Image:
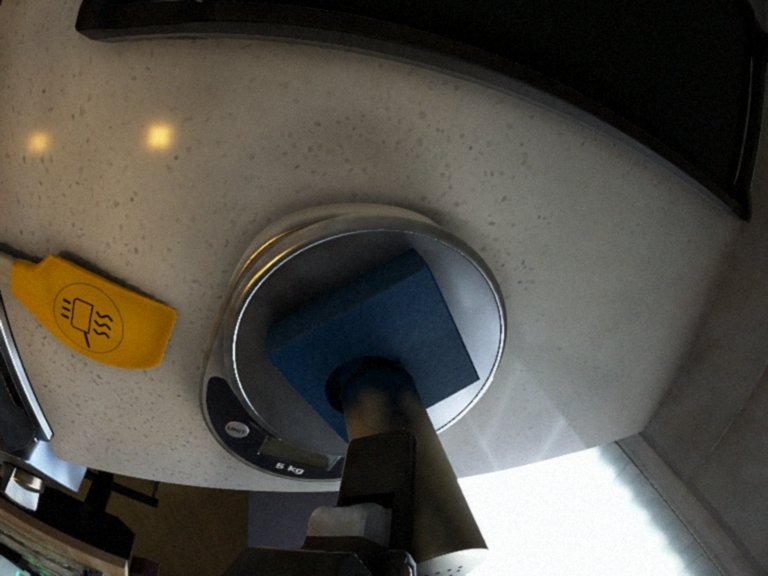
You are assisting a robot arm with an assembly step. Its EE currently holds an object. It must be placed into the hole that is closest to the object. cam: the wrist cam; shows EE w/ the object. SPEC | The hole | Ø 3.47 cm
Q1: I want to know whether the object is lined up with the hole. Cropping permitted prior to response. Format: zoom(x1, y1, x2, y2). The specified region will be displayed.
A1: zoom(140, 176, 540, 576)
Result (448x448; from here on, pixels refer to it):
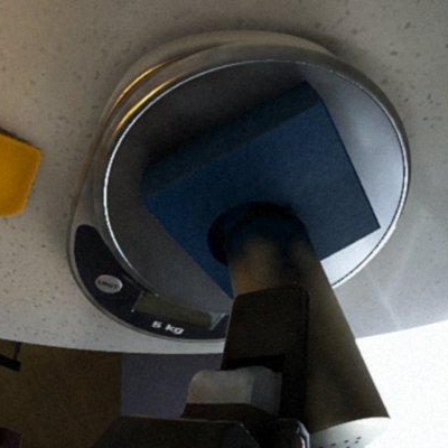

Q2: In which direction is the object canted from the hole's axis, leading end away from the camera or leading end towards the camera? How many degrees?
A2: away, 0.5°

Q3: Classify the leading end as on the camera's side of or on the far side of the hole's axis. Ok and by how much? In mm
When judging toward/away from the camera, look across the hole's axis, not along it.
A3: far side, 2.5 mm
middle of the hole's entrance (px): [252, 237]
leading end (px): [266, 243]
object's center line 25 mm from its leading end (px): [281, 291]
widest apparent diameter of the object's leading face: 85 px
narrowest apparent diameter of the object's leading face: 61 px
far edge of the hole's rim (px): [261, 267]
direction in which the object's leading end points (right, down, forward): [-0.21, -0.41, 0.89]
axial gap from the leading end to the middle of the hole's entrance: 2.7 mm
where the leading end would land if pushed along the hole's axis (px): [265, 239]
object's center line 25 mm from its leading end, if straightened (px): [281, 291]
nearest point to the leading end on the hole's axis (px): [253, 242]
